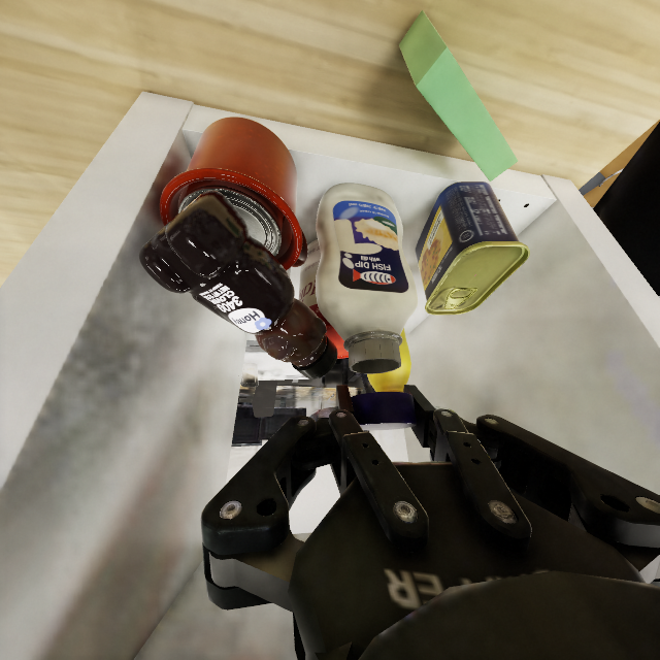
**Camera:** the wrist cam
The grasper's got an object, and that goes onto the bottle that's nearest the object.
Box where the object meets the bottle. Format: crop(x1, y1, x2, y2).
crop(320, 340, 450, 470)
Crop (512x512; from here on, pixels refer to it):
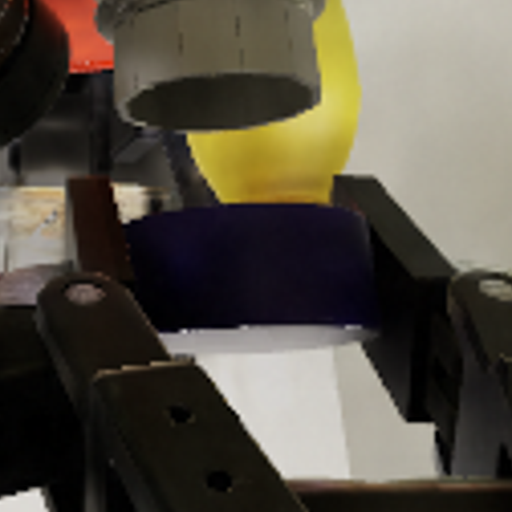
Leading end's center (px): (233, 229)
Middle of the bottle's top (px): (217, 105)
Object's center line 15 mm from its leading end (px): (243, 329)
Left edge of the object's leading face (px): (105, 235)
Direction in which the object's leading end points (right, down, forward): [-0.01, -0.89, 0.47]
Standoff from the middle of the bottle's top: 21.2 mm
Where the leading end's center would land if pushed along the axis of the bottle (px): (219, 101)
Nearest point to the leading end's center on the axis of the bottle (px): (230, 231)
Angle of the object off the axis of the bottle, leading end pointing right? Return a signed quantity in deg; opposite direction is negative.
+0.2
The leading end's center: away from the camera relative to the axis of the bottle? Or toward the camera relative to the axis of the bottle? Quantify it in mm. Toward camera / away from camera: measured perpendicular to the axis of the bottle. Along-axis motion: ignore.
Hard to tell from this view: somewhere between 8.0 mm toward and 3.0 mm away. I'd look again from closer, or from another side.
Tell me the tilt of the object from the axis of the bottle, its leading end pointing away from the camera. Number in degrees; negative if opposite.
+1.7
